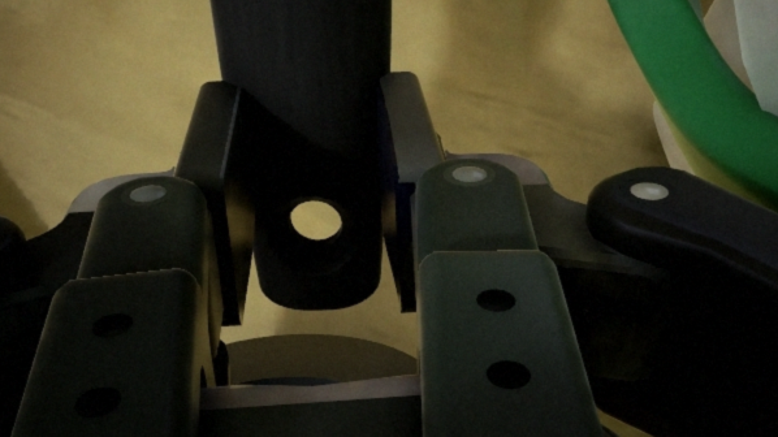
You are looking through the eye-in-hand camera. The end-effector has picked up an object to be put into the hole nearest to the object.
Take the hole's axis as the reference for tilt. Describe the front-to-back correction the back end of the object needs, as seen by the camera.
Leaning away from the camera
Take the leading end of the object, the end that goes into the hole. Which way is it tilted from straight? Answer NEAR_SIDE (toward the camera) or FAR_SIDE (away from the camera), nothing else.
FAR_SIDE
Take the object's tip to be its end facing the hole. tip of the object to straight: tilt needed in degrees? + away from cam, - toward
-5°
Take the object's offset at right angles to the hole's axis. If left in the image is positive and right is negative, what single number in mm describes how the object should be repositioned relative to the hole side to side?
+8.0 mm
